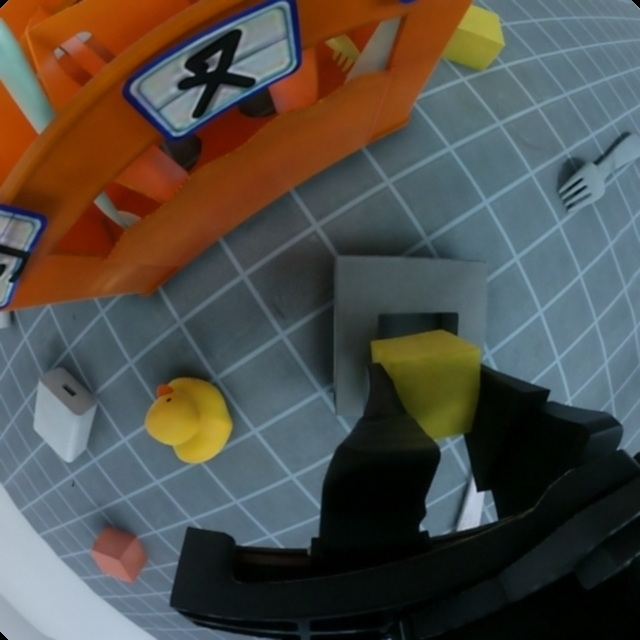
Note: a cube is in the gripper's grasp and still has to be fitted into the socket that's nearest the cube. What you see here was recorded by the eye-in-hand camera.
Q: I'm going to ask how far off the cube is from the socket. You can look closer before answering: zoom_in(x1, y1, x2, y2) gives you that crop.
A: zoom_in(300, 270, 480, 450)
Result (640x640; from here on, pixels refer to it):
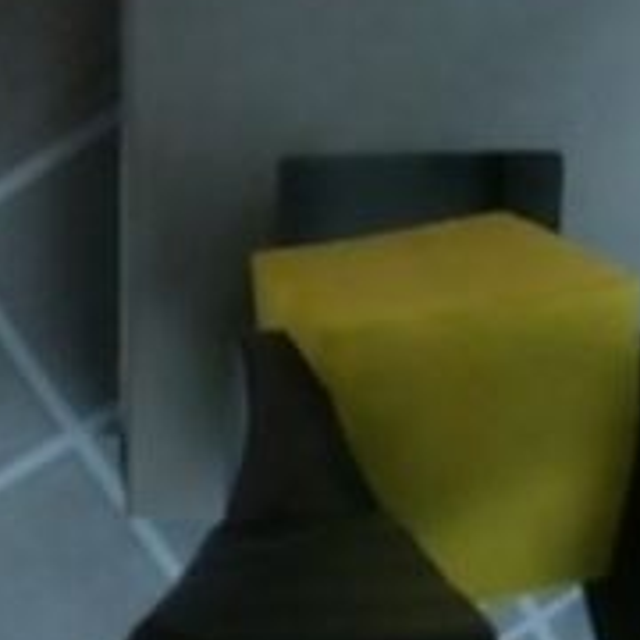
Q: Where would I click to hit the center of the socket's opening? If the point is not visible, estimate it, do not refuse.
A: [419, 303]
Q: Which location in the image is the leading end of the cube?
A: [388, 362]
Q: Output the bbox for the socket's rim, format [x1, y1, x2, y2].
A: [265, 149, 565, 454]
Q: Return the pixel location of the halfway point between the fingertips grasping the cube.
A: [421, 388]
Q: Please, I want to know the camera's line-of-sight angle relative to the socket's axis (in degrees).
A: 22 degrees
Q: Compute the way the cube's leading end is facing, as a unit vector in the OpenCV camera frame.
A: [-0.01, -0.14, 0.99]
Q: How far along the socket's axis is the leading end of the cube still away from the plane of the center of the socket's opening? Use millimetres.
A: 3 mm
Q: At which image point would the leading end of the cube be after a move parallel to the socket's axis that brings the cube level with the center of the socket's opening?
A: [383, 356]
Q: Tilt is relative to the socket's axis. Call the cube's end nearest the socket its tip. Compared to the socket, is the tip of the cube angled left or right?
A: Left.
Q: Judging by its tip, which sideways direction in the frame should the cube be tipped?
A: Right
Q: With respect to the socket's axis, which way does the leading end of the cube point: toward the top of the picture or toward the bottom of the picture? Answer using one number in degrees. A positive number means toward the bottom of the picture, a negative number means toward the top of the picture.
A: -1
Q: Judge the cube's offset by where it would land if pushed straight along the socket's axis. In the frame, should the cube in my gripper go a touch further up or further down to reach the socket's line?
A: up
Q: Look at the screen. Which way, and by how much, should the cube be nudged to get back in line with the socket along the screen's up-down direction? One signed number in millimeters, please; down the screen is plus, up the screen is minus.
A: -7 mm
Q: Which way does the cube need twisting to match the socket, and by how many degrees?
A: Clockwise, 7°
